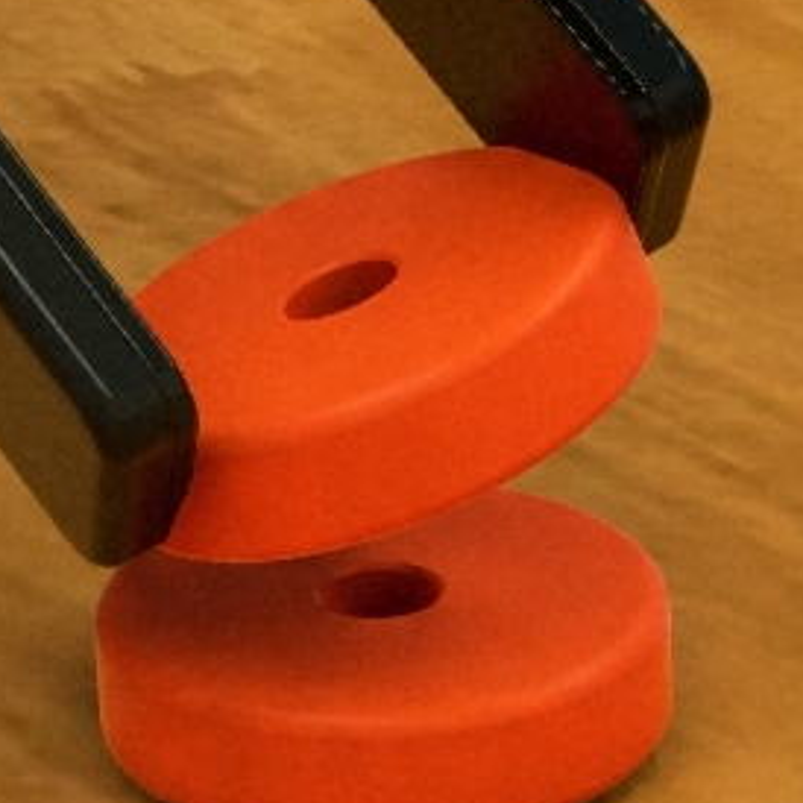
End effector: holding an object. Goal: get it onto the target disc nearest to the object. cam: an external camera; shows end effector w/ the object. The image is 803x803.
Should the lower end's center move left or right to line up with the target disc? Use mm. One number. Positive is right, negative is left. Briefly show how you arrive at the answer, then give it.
Lower end at (391, 413), target disc at (379, 589)
Gap along the axis ≈ 13.2 mm
Pushed straight on, it lands at (400, 598)
Its miss has a component of 20.4 px right
Scale that way ≈ 15.36 px/mm
Offset = 20.4 / 15.36 = 1.3 mm
Answer: -1.3

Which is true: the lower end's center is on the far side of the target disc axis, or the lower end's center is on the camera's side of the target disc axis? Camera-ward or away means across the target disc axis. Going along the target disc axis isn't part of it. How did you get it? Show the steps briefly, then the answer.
Lower end at (391, 413), target disc at (379, 589)
Gap along the axis ≈ 13.2 mm
Pushed straight on, it lands at (400, 598)
Its miss has a component of 9.3 px towards the camera
Scale that way ≈ 6.58 px/mm
Offset = 9.3 / 6.58 = 1.4 mm
Answer: camera's side

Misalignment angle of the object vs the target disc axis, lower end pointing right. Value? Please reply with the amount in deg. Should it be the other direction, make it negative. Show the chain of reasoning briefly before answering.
Lower end at (391, 413)
10 mm back along its center line: (336, 280)
If it were straight, that would be at (385, 269)
The difference has a component of 49.7 px left
At about 15.7 px/mm, that's 49.7 / 15.7 = 3.2 mm
Its tail end leans asin(3.2 / 10) = 19° that way, so its lower end points right
Answer: +19

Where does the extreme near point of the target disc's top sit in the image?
(385, 718)

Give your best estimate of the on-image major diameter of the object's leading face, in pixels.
584 px

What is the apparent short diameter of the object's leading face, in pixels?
231 px

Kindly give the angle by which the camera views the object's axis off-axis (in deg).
67°

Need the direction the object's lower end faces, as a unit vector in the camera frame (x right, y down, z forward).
[0.39, 0.86, 0.32]
